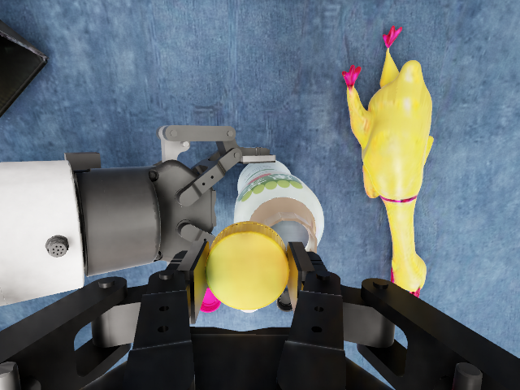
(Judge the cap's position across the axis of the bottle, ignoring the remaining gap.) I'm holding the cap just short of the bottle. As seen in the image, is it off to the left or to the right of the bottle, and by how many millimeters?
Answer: To the left, 21.8 mm
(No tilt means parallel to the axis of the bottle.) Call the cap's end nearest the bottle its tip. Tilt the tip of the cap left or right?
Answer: Left
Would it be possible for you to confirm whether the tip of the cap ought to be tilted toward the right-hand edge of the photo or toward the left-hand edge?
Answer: It ought to be tilted toward the left-hand edge.
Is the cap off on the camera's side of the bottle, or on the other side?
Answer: the camera's side
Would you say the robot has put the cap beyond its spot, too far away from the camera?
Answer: No
